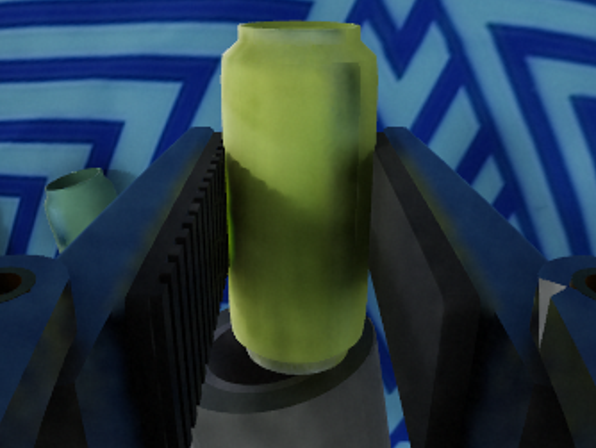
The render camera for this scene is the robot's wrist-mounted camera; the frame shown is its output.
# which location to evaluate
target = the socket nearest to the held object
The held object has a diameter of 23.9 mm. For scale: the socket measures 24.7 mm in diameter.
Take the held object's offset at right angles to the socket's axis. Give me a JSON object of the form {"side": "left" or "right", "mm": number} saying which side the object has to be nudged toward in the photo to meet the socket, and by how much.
{"side": "left", "mm": 5}
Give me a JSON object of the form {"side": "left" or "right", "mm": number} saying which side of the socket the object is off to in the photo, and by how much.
{"side": "right", "mm": 5}
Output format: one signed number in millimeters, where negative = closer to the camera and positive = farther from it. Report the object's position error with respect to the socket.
-6
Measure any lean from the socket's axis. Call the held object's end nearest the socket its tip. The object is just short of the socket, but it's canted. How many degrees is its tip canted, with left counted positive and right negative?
+11°
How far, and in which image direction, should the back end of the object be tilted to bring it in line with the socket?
11° to the left
